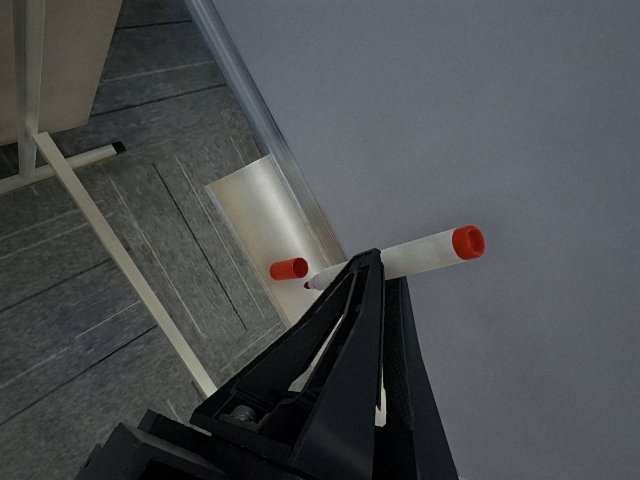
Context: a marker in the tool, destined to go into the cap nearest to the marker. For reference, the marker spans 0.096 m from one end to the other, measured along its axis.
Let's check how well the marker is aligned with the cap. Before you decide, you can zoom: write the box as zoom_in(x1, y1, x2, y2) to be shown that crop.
zoom_in(280, 230, 380, 330)
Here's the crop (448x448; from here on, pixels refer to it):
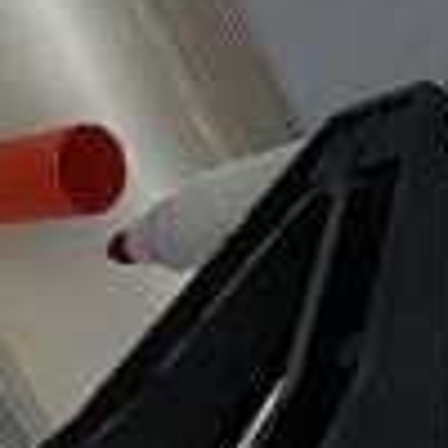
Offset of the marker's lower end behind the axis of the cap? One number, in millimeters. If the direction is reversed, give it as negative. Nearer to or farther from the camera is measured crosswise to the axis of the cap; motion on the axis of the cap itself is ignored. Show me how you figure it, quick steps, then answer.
Leading end at (110, 251), cap at (91, 168)
Gap along the axis ≈ 1.1 mm
Pushed straight in, it lands at (105, 252)
Its miss has a component of 4.9 px away from the viewer
Scale that way ≈ 7.26 px/mm
Offset = 4.9 / 7.26 = 0.7 mm
Answer: 0.7
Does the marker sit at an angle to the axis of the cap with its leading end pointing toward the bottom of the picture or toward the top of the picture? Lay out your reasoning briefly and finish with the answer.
Leading end at (110, 251)
20 mm back along its center line: (213, 224)
If it were straight, that would be at (223, 243)
The difference has a component of 19.8 px toward the top of the picture
At about 9.82 px/mm, that's 19.8 / 9.82 = 2.0 mm
Its rear end leans asin(2.0 / 20) = 6° that way, so its leading end points toward the bottom of the picture
Answer: Down
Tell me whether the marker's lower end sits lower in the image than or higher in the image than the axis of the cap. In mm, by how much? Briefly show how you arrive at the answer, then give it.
Leading end at (110, 251), cap at (91, 168)
Gap along the axis ≈ 1.1 mm
Pushed straight in, it lands at (105, 252)
Its miss has a component of 84.6 px toward the bottom of the picture
Scale that way ≈ 8.91 px/mm
Offset = 84.6 / 8.91 = 9.5 mm
Answer: Lower, 9.5 mm
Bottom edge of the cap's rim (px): (95, 208)
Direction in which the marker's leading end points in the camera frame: [-0.56, 0.24, 0.79]
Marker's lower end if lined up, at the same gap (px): (96, 168)
